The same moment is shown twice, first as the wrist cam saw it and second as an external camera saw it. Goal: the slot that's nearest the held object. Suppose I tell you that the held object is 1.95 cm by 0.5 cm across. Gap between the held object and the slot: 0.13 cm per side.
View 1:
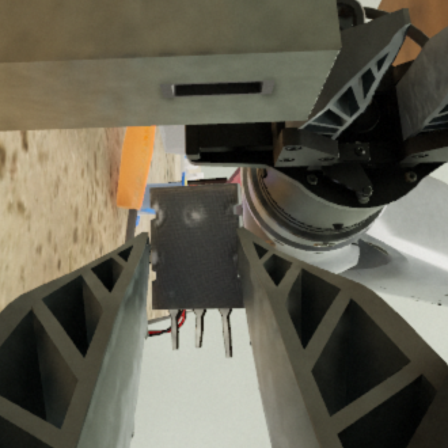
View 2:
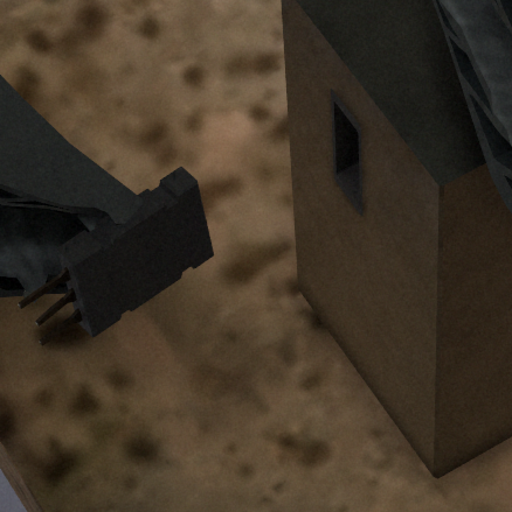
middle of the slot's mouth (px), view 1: (217, 89)
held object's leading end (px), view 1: (195, 185)
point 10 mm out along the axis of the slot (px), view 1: (218, 127)
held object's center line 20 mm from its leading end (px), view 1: (198, 280)
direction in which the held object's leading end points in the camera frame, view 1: [-0.04, -0.98, 0.20]
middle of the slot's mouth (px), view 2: (347, 153)
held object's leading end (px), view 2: (198, 211)
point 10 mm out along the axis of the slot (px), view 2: (295, 180)
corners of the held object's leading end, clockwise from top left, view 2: (180, 165), (198, 181), (215, 256), (197, 239)
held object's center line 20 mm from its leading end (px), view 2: (101, 276)
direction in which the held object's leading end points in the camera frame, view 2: [0.76, -0.53, 0.38]
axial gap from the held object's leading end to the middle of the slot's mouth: 25.2 mm
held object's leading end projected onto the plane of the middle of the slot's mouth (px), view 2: (326, 144)
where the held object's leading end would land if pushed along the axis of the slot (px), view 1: (192, 79)
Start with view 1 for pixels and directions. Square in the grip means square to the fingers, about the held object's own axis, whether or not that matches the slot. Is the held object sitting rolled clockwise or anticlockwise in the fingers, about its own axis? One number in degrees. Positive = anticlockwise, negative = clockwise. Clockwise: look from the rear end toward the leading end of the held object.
12
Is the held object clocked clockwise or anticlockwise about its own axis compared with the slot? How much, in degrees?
9° anticlockwise
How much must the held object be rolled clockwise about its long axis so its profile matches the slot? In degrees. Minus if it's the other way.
9
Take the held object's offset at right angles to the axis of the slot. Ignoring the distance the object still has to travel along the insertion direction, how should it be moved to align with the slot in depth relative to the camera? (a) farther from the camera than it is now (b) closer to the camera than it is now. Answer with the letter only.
a
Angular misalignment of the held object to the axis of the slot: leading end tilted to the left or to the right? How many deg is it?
1° left
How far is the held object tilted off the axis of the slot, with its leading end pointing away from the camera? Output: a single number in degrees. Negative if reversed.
-8
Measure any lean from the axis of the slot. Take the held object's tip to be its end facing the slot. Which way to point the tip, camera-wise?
Away from the camera.
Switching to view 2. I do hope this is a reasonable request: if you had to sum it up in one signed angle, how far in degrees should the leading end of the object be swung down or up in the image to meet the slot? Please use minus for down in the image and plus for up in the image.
-6°
